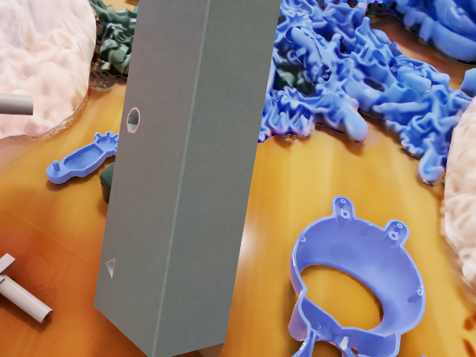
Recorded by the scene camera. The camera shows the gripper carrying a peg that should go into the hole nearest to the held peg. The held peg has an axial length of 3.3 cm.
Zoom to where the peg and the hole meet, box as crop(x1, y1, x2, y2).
crop(0, 20, 230, 250)
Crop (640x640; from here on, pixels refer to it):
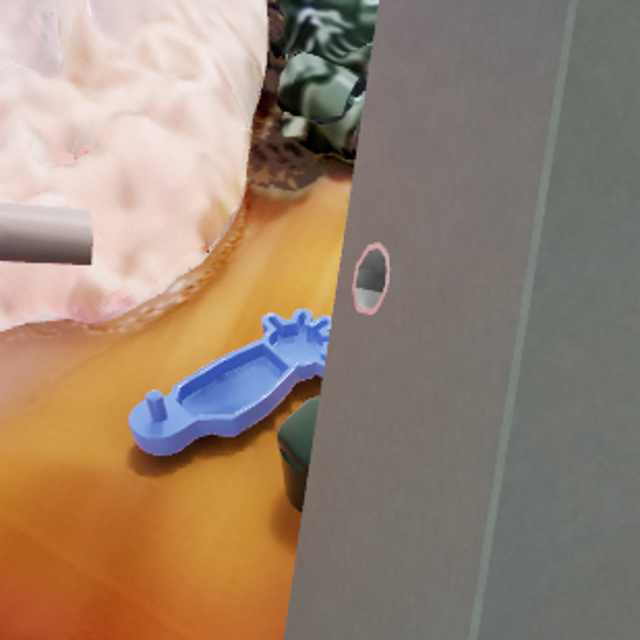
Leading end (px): (90, 240)
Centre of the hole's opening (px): (370, 279)
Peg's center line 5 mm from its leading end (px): (37, 236)
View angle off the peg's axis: 85°
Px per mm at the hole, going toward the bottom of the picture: 7.8
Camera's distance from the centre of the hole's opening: 14.6 cm
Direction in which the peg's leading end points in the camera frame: [0.84, -0.02, 0.54]
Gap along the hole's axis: 32.5 mm
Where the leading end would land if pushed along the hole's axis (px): (361, 294)
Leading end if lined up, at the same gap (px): (97, 221)
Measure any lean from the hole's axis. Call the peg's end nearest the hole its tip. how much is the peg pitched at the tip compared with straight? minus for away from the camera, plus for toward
+9°
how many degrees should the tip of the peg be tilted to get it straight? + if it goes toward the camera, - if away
-9°
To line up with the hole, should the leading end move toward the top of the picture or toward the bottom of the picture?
Up
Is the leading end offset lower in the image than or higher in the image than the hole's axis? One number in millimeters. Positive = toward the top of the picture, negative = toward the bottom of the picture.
-2.1
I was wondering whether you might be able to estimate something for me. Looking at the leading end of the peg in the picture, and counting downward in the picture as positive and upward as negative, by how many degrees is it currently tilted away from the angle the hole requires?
-8°
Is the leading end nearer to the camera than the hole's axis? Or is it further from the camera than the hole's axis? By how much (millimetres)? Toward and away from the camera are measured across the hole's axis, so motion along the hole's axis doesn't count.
Further, 1.7 mm
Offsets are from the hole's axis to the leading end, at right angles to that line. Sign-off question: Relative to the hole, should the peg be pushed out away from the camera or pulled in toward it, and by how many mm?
In toward the camera, 1.7 mm
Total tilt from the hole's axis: 12°
